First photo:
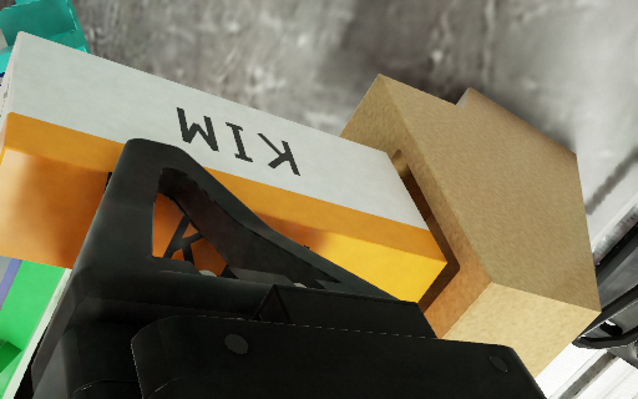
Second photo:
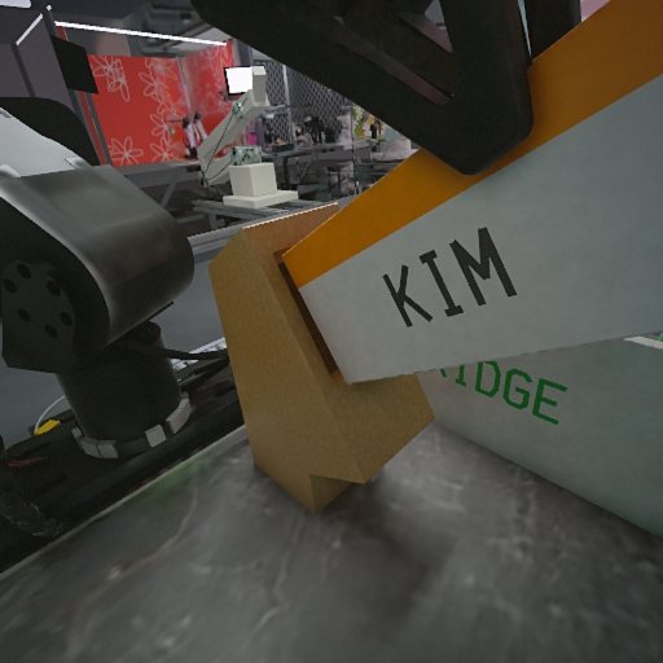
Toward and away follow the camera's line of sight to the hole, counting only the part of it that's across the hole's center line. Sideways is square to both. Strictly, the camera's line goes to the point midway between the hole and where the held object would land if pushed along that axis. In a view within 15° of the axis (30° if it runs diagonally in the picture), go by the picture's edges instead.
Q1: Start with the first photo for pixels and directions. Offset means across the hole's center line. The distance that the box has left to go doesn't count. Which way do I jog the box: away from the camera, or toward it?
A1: toward
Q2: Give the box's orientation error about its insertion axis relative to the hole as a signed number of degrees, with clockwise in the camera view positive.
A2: -2°
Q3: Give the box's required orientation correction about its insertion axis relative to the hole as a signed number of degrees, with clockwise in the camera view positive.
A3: 2°
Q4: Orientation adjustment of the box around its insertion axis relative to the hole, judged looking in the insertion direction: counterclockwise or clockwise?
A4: clockwise
